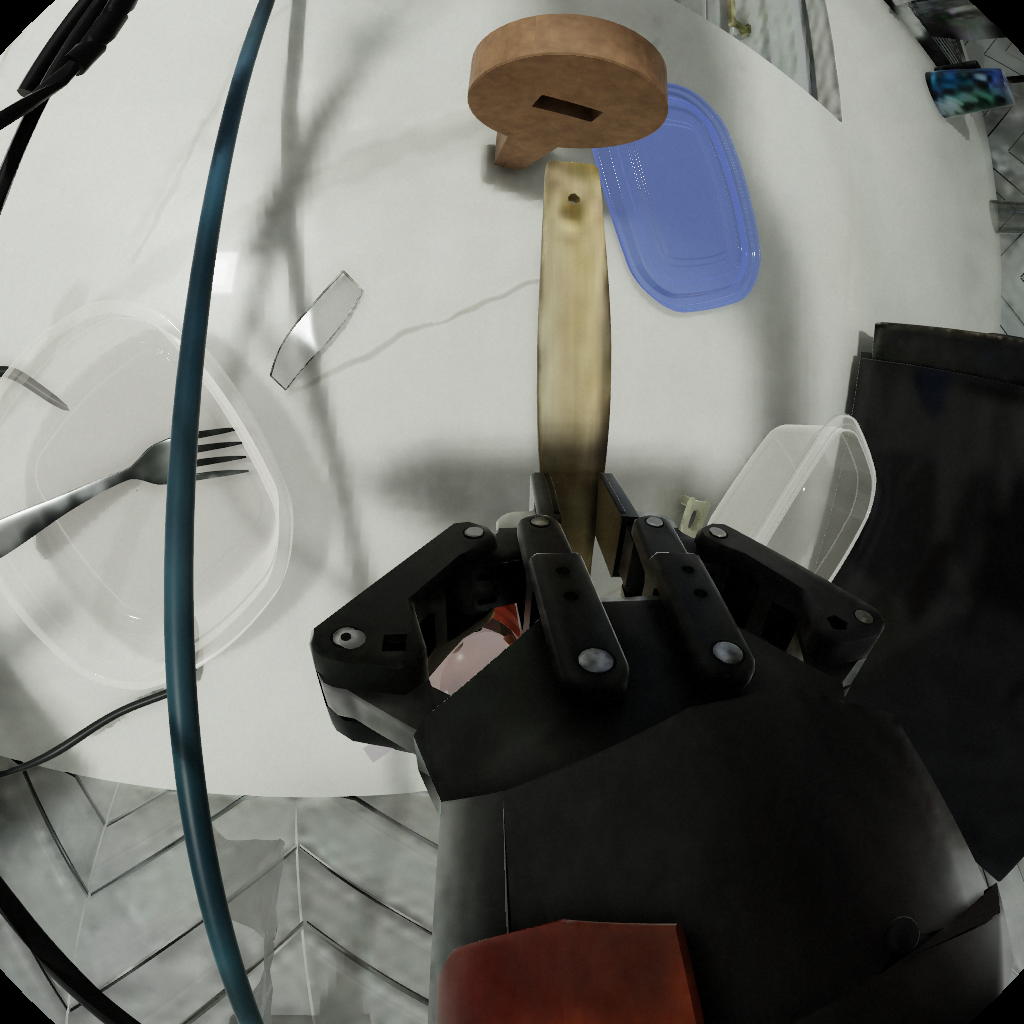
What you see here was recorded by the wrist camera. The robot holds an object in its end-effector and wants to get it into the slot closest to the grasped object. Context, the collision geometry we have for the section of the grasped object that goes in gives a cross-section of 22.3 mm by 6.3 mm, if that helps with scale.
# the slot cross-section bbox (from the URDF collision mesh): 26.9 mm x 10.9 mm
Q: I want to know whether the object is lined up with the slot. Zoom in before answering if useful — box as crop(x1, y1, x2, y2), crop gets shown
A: crop(400, 0, 760, 360)
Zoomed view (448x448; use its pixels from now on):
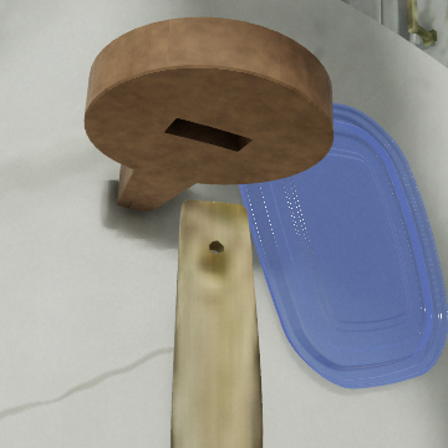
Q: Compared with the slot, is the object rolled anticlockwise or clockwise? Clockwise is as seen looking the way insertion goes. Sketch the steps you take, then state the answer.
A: Across its leading end, its midline runs from (183, 202) to (244, 209)
Matched to the slot, that would run from (186, 197) to (241, 213)
So it's rolled about 17° anticlockwise
Answer: Anticlockwise
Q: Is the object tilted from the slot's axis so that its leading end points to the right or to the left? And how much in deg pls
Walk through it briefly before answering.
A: Leading end at (214, 205)
50 mm back along its center line: (211, 334)
If it were straight, that would be at (206, 343)
The difference has a component of 3.4 px to the right
At about 3.23 px/mm, that's 3.4 / 3.23 = 1.1 mm
Its tail end leans asin(1.1 / 50) = 1° that way, so its leading end points to the left
Answer: Left, 1°
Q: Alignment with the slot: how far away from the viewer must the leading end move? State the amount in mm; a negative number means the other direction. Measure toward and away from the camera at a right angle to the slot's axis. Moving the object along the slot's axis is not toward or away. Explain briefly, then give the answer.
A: Leading end at (214, 205), slot at (208, 135)
Gap along the axis ≈ 24.1 mm
Pushed straight in, it lands at (216, 147)
Its miss has a component of 11.8 px away from the viewer
Scale that way ≈ 1.4 px/mm
Offset = 11.8 / 1.4 = 8.4 mm
Answer: -8.4
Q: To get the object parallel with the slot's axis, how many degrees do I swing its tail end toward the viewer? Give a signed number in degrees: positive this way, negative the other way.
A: -11
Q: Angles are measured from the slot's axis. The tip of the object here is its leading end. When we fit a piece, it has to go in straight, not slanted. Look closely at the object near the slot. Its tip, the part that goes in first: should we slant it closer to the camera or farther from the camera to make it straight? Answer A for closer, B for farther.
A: A
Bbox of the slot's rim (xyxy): [163, 117, 253, 151]
